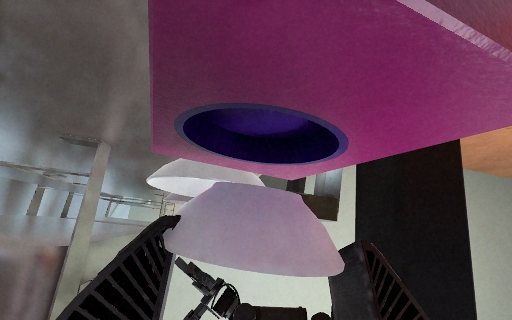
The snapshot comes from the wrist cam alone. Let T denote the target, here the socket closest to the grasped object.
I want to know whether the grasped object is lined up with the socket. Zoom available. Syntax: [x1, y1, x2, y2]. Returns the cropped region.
[130, 30, 420, 320]
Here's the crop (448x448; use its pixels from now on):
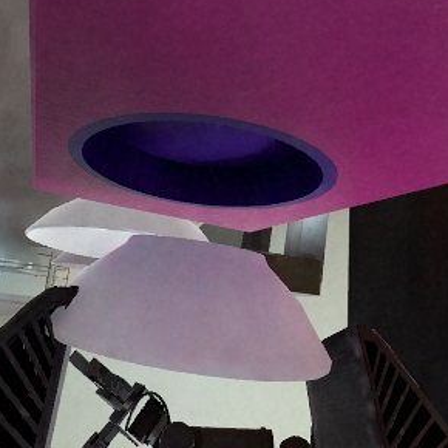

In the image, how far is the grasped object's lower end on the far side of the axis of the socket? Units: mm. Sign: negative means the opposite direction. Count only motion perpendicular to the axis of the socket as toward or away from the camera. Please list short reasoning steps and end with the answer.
Leading end at (197, 247), socket at (200, 175)
Gap along the axis ≈ 19.2 mm
Pushed straight in, it lands at (205, 179)
Its miss has a component of 3.4 px away from the camera
Scale that way ≈ 1.15 px/mm
Offset = 3.4 / 1.15 = 3.0 mm
So: 3.0

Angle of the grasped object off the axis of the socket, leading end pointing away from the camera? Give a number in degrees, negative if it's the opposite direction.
-3
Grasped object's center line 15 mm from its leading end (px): (188, 305)
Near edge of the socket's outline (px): (205, 122)
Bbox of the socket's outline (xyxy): [82, 120, 323, 206]
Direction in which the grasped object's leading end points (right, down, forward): [0.15, -0.97, 0.21]
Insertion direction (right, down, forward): [0.12, -0.96, 0.26]
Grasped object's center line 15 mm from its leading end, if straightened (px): (190, 305)
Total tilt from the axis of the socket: 4°
